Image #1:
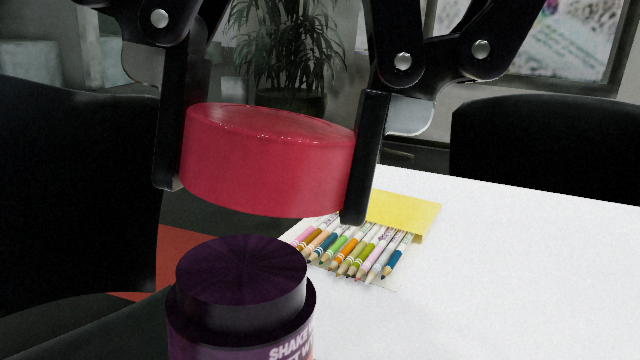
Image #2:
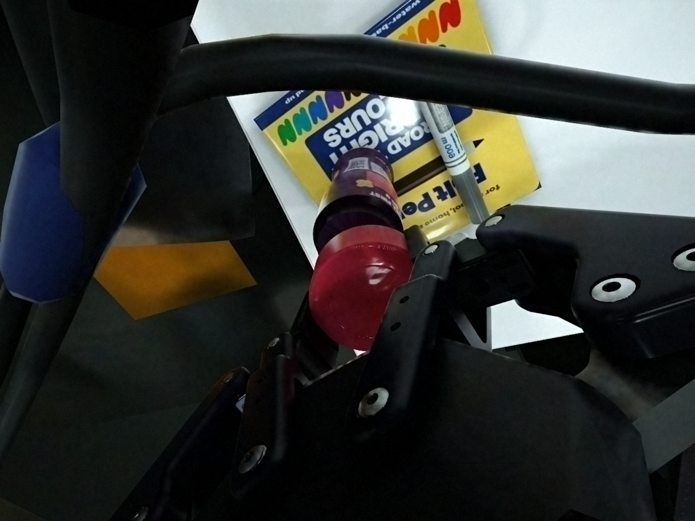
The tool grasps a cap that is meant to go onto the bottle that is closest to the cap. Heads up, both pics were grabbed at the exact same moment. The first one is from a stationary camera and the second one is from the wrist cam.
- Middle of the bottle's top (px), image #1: (242, 265)
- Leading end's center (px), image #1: (265, 185)
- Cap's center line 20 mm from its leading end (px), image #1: (276, 119)
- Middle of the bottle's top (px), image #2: (357, 248)
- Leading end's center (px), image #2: (370, 278)
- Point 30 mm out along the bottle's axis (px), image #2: (354, 283)
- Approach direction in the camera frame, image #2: [0.07, -0.55, 0.83]
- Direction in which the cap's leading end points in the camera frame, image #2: [0.02, -0.42, 0.91]
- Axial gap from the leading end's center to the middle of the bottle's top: 29.3 mm
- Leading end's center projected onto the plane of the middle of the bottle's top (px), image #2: (370, 244)
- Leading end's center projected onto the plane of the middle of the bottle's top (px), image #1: (264, 269)
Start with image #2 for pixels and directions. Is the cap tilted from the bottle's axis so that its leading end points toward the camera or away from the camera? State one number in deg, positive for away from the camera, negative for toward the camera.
+9
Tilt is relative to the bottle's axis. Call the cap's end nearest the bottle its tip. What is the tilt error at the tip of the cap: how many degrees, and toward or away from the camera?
9° away from the camera
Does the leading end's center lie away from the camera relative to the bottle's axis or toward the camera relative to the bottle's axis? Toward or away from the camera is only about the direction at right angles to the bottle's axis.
Toward
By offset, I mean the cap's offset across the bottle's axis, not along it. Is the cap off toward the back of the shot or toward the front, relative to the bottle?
Toward the front
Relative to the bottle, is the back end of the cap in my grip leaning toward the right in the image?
Yes
